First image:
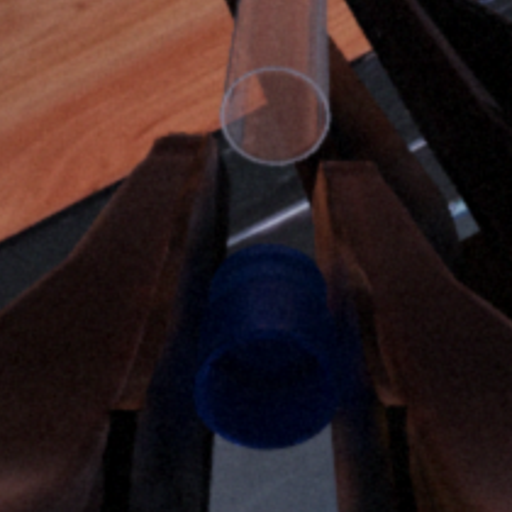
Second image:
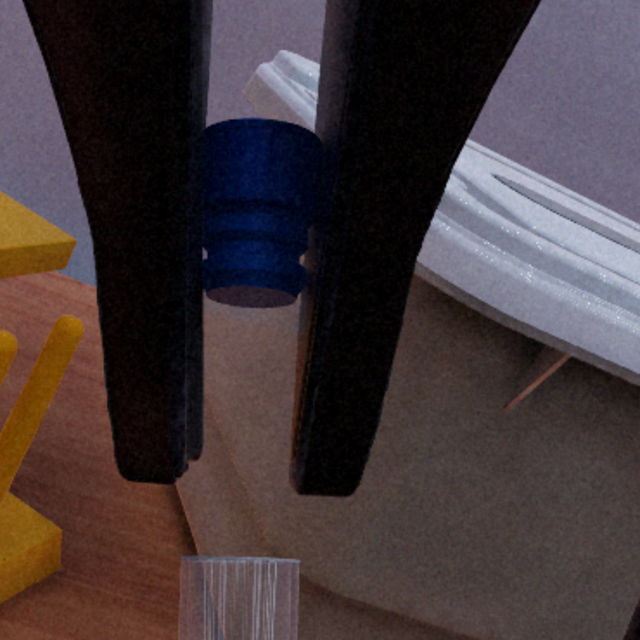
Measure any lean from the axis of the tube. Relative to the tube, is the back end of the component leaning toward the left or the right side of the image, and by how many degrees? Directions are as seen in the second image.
Toward the right side, 2 degrees

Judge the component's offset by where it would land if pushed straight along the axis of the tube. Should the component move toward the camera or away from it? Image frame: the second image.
away

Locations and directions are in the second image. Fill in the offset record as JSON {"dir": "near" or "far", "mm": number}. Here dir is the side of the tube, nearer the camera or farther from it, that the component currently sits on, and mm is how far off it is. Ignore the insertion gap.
{"dir": "near", "mm": 4.9}

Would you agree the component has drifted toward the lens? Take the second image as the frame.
Yes
